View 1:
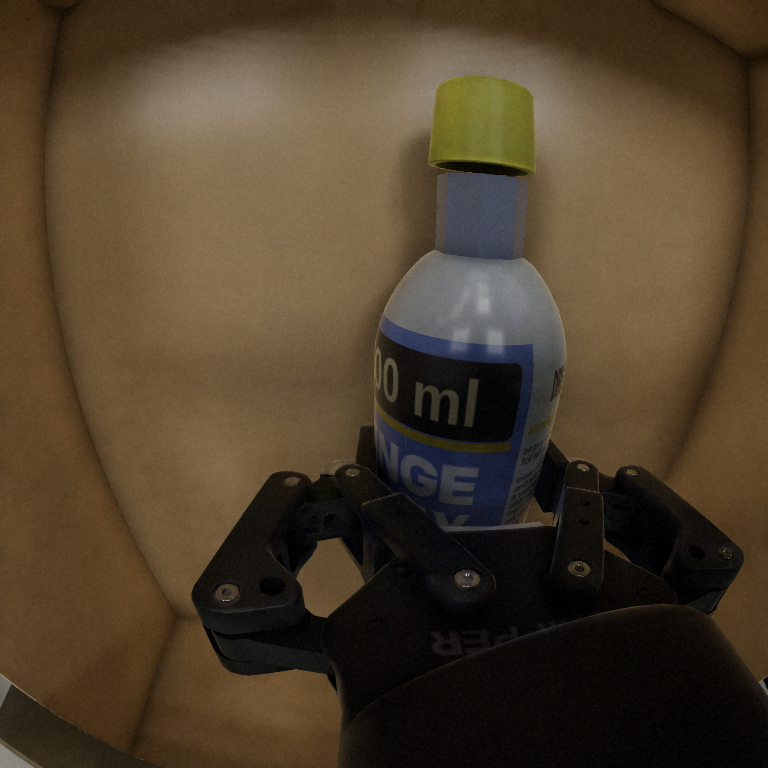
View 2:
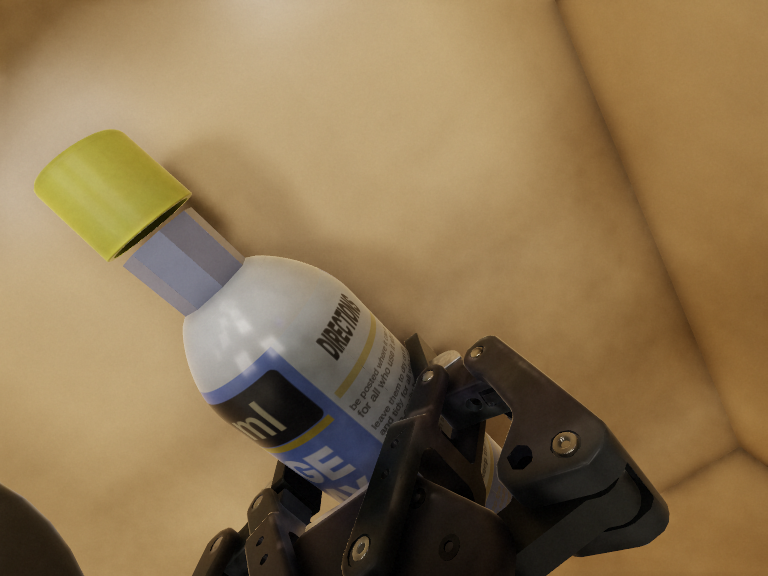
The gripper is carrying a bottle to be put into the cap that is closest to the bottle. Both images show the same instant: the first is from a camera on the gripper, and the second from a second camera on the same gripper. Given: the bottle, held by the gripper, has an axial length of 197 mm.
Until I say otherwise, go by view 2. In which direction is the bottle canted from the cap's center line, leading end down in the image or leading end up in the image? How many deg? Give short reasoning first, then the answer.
Leading end at [158, 235]
50 mm back along its center line: [269, 333]
If it were straight, that would be at [267, 334]
The difference has a component of 2.7 px up in the image
At about 2.75 px/mm, that's 2.7 / 2.75 = 1.0 mm
Its back end leans asin(1.0 / 50) = 1° that way, so its leading end points down in the image
So: 1° down
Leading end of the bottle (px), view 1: [482, 177]
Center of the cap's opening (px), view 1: [481, 168]
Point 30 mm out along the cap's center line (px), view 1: [474, 260]
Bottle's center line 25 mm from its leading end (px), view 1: [478, 255]
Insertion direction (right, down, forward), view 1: [0.03, -0.90, -0.44]
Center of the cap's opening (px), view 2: [152, 227]
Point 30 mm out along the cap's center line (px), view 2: [221, 290]
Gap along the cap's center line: 3.1 mm
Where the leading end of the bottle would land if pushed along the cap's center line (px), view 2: [150, 228]
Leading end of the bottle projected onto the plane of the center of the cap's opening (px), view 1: [483, 168]
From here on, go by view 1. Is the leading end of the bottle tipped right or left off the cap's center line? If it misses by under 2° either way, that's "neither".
neither
